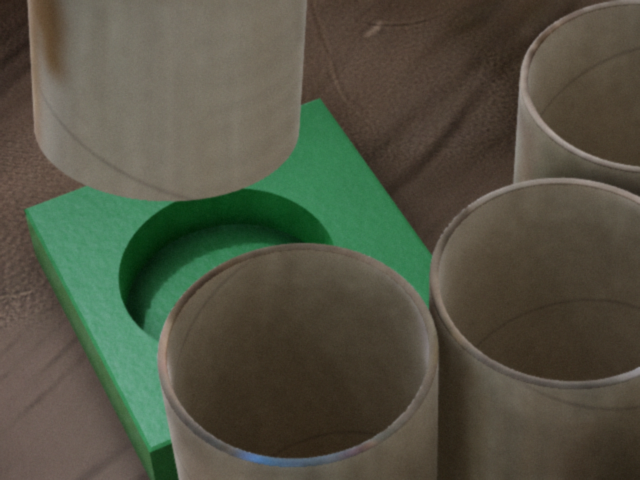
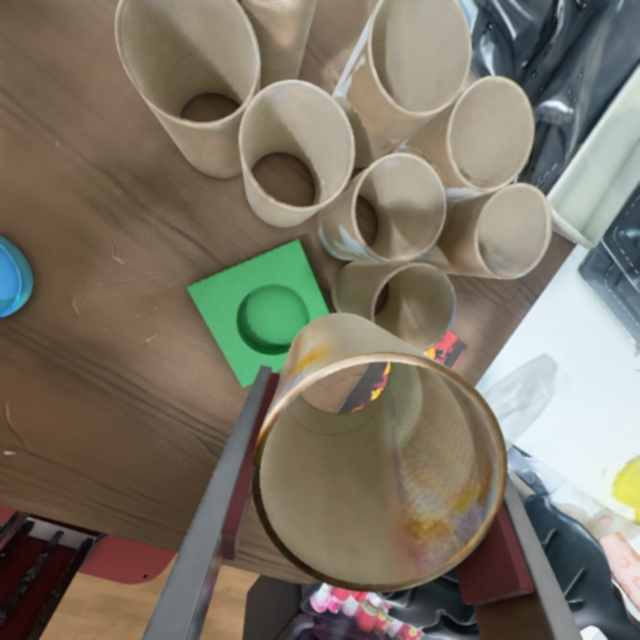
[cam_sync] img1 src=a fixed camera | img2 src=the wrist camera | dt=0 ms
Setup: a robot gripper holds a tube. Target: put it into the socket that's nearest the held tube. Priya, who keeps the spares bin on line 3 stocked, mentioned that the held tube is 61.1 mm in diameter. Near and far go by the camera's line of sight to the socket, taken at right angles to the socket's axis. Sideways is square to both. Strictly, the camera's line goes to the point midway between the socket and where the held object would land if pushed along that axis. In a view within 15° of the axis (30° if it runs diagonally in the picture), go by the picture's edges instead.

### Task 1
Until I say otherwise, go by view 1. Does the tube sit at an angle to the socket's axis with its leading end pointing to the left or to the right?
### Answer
Left
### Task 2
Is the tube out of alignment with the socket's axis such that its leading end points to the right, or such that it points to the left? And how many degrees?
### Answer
7 degrees left
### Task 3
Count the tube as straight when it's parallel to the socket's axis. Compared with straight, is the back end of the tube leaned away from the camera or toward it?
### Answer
Away from the camera
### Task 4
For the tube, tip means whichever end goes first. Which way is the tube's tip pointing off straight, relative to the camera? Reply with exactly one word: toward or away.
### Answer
toward
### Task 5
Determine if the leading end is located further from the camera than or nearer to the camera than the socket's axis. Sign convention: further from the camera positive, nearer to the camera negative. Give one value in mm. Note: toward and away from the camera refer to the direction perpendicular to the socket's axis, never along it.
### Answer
-31
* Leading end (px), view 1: (167, 122)
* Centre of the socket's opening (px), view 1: (228, 269)
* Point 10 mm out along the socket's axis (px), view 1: (225, 246)
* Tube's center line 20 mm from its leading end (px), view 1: (167, 48)
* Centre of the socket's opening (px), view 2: (274, 320)
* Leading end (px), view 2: (340, 365)
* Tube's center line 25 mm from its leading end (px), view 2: (345, 380)
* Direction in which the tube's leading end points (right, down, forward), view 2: [-0.03, -0.12, 0.99]
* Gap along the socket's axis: 92 mm
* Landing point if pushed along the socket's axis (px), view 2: (310, 327)
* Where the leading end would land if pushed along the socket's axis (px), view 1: (203, 359)
